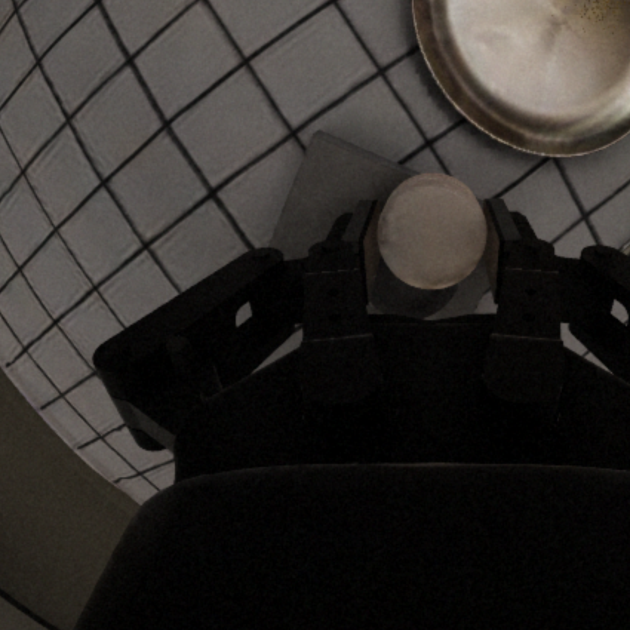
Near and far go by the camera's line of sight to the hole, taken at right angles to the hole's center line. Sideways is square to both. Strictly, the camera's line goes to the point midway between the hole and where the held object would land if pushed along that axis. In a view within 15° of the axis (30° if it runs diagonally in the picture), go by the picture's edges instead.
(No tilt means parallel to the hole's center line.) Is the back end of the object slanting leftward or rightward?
It slants leftward.

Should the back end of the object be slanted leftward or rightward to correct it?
It should be slanted rightward.

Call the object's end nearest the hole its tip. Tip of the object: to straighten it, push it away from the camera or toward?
Toward

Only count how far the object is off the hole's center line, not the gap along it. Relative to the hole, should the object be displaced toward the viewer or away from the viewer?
Away from the viewer

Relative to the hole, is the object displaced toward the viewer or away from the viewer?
Toward the viewer

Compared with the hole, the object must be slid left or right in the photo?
Left

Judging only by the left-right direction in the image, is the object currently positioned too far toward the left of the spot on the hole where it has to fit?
No
